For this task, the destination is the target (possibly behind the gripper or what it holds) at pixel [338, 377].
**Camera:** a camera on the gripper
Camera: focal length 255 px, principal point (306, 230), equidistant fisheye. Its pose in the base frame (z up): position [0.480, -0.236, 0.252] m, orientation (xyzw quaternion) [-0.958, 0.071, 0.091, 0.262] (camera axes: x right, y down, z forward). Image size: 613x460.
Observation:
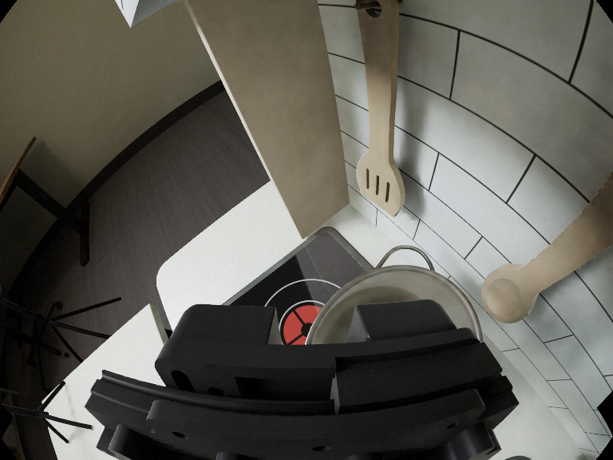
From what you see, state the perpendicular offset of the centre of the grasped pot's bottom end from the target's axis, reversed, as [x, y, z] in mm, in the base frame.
[-37.6, -14.6, 0.0]
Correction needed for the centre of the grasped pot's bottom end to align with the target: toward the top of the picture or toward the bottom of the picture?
down
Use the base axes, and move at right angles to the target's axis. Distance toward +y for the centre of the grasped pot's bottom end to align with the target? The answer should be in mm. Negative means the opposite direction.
-14.6
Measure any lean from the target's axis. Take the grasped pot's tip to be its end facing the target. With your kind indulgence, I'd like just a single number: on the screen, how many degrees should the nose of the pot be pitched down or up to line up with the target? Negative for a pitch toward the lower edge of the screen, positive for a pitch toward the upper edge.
-9°
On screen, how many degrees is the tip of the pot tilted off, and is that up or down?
9°, up
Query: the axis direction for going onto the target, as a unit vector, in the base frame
[0.00, 0.00, -1.00]
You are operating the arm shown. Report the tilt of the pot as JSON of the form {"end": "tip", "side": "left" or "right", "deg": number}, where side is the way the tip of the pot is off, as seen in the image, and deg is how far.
{"end": "tip", "side": "left", "deg": 14}
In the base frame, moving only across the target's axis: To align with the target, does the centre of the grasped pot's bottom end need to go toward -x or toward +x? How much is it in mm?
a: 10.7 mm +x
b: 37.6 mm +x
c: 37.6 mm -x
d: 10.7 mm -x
c
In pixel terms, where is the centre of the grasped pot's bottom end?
(379, 355)
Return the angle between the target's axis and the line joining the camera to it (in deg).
6
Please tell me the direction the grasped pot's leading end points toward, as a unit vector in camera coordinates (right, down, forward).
[-0.03, 0.37, 0.93]
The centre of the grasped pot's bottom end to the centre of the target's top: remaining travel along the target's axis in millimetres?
Unclear when looking along the axis: probably 35 to 61 mm. A side view would settle it.
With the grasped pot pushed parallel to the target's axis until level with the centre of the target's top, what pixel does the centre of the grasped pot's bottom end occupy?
(376, 356)
